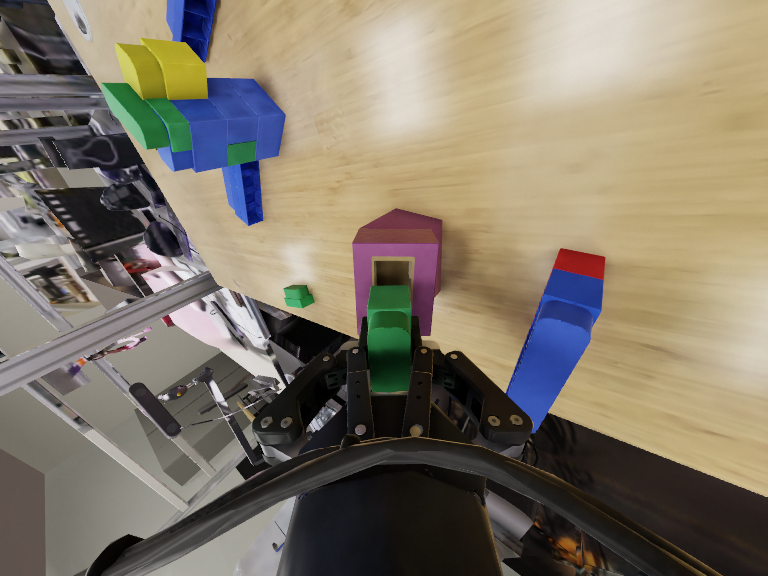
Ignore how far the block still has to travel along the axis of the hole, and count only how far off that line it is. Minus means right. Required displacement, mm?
-2.1 mm
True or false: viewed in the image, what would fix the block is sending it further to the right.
True
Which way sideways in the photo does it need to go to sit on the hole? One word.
right
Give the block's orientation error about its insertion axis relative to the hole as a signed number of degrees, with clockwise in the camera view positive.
-1.6°
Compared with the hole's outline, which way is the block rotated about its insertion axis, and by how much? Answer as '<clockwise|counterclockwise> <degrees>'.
counterclockwise 1.6
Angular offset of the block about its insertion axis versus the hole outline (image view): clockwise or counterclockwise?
counterclockwise
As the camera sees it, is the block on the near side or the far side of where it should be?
the far side
